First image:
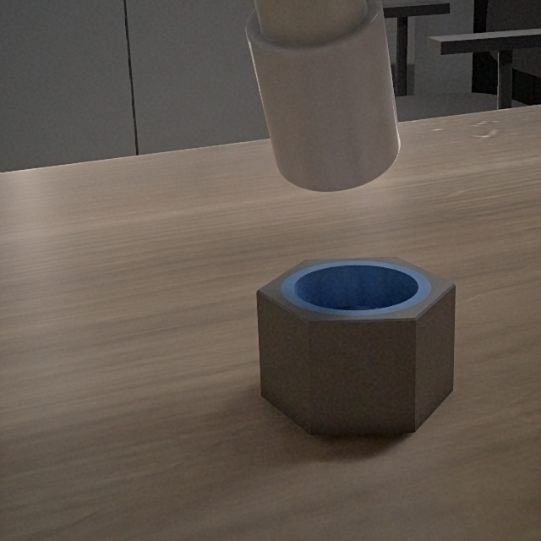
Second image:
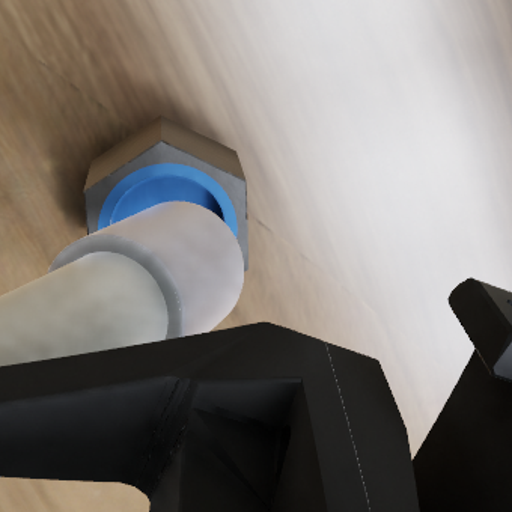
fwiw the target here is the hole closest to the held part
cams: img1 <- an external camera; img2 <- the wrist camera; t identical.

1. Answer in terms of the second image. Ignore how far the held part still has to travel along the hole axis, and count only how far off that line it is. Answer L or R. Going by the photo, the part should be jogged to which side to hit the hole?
L

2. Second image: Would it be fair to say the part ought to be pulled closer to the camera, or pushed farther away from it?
pushed

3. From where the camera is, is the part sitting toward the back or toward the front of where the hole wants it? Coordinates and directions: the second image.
front

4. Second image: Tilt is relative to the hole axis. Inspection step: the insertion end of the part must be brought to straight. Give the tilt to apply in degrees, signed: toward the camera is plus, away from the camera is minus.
9°

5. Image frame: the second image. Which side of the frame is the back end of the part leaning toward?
Left
